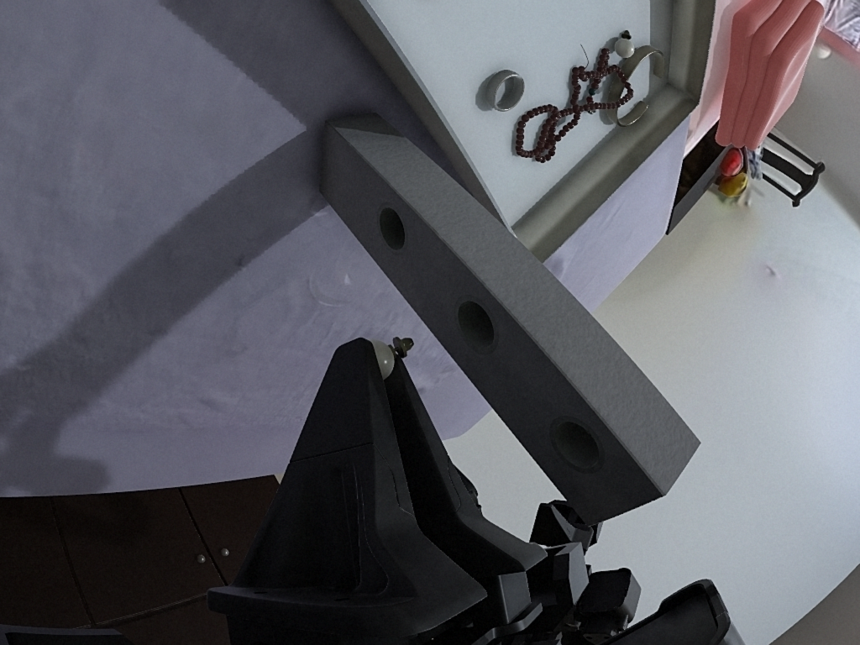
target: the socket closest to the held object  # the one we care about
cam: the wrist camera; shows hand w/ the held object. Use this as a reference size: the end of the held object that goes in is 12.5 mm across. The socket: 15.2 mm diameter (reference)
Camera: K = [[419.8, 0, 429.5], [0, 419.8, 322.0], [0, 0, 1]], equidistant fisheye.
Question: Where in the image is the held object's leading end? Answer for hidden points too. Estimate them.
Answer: (412,341)

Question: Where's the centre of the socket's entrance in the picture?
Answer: (475,325)

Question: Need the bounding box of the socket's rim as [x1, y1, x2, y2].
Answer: [458, 300, 493, 348]

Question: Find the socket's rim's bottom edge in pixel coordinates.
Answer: (486,348)

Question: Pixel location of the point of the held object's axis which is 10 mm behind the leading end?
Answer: (383,355)

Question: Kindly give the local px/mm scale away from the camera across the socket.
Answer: 2.0

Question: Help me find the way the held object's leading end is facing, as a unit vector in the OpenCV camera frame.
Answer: [0.83, -0.40, 0.38]

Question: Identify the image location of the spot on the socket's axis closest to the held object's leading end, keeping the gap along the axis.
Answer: (440,343)

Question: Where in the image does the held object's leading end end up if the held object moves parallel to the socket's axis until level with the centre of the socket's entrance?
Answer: (445,325)

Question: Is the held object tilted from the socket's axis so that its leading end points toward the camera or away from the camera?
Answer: Toward

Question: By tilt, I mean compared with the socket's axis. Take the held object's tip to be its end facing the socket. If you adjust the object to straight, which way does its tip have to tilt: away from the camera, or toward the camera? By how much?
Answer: Away from the camera, 8 degrees

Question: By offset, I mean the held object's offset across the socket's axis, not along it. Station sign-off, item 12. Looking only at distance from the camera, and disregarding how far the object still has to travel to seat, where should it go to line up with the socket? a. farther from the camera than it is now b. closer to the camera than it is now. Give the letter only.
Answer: b

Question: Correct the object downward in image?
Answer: Yes

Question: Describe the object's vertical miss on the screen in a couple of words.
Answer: Too far up
